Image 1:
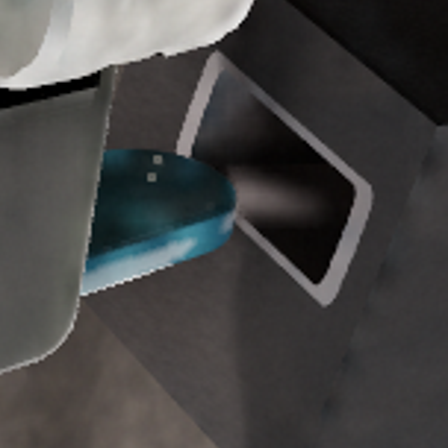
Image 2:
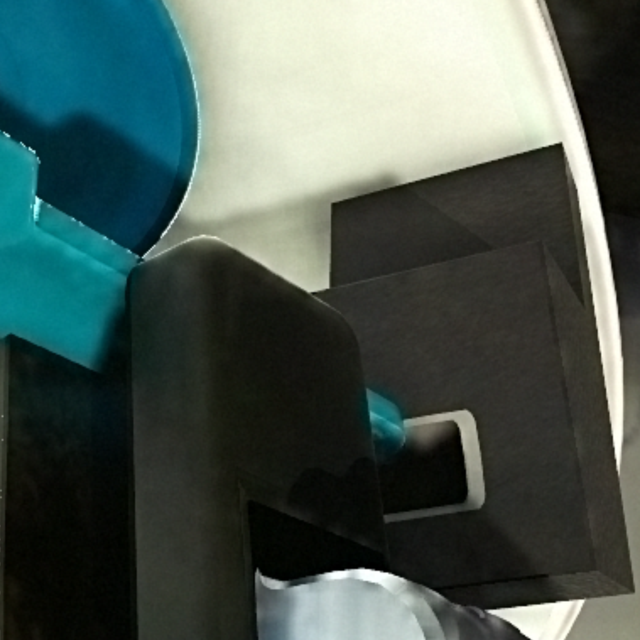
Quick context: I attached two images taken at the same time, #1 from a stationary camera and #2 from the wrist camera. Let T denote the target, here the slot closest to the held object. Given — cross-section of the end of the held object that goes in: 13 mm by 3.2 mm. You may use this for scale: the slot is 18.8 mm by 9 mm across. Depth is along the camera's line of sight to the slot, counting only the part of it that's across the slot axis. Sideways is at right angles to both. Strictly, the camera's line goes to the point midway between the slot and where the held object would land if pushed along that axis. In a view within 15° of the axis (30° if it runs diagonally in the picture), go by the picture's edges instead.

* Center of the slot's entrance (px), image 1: (269, 175)
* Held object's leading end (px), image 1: (210, 182)
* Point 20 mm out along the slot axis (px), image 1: (53, 180)
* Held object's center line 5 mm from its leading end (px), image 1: (163, 197)
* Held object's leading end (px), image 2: (373, 453)
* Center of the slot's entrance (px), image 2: (379, 473)
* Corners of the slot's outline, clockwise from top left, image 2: (294, 447), (459, 417), (470, 501), (301, 527)
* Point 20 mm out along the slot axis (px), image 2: (307, 436)
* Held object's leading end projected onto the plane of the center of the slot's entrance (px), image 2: (387, 460)
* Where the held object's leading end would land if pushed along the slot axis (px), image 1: (256, 181)
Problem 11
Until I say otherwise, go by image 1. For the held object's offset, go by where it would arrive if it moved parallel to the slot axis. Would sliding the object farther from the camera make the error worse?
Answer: Yes
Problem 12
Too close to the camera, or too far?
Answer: Too far.
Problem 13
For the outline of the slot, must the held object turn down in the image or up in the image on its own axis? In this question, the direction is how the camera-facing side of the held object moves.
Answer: Down
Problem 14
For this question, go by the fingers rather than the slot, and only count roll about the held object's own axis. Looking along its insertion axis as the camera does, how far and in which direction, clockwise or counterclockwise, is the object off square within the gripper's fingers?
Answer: It's 2° counterclockwise off square in the fingers.
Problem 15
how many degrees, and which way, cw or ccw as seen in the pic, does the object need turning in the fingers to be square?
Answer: 2° cw
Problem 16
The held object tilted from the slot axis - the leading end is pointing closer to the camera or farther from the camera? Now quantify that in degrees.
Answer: Farther, 6°
